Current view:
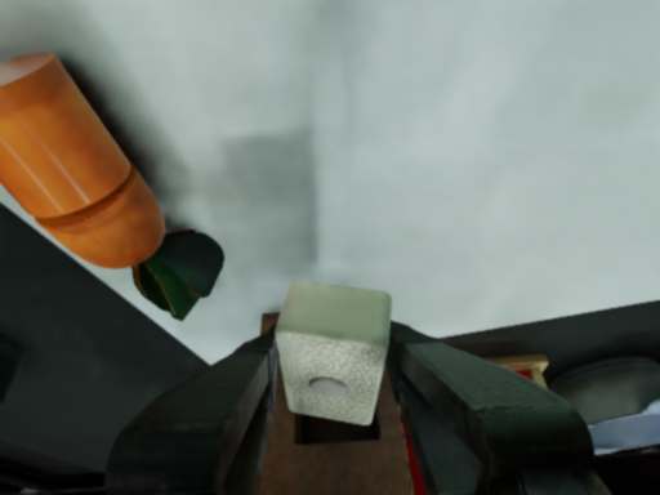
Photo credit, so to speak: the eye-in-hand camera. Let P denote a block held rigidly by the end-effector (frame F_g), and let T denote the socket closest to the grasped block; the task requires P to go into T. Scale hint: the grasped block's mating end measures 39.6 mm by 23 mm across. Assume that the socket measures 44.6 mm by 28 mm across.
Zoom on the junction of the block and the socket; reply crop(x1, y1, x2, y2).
crop(220, 250, 430, 460)
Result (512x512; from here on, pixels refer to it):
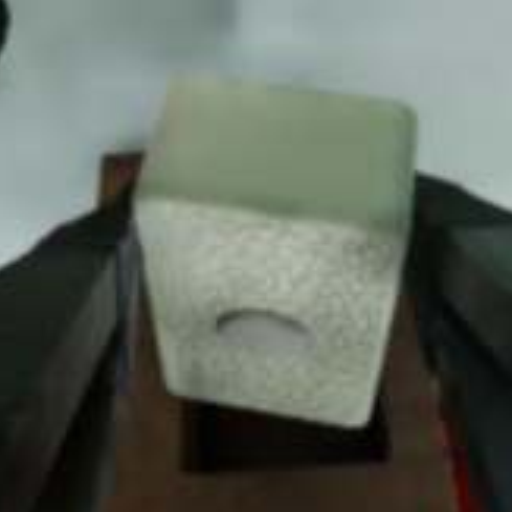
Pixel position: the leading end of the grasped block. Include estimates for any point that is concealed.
(275, 355)
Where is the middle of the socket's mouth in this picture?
(282, 398)
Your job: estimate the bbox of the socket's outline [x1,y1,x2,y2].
[179, 327, 393, 475]
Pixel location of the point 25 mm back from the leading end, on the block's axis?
(273, 296)
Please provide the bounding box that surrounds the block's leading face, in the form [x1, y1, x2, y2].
[170, 286, 374, 431]
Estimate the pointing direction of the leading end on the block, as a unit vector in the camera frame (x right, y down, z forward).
[0.02, 0.70, 0.72]
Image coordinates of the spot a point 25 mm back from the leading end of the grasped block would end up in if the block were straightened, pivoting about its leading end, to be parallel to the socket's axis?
(265, 303)
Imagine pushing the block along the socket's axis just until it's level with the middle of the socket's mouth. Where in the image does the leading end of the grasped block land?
(283, 396)
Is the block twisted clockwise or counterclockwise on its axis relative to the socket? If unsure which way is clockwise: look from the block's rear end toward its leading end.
clockwise
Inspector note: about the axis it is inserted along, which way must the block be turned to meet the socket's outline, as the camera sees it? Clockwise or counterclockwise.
counterclockwise
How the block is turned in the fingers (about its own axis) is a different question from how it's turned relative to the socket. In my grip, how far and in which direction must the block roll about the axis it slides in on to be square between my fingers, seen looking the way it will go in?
13° counterclockwise
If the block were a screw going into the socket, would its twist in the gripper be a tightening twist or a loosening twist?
It would be a tightening twist of 13 degrees.
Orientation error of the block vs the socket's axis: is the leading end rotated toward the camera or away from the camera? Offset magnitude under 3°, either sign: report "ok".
ok
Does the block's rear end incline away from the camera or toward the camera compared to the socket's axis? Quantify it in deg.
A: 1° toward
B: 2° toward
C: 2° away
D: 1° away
C
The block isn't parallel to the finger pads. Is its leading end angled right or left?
right
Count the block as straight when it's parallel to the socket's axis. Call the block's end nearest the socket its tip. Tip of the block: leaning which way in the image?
Left
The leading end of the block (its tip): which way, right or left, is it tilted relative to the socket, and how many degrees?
Left, 4°
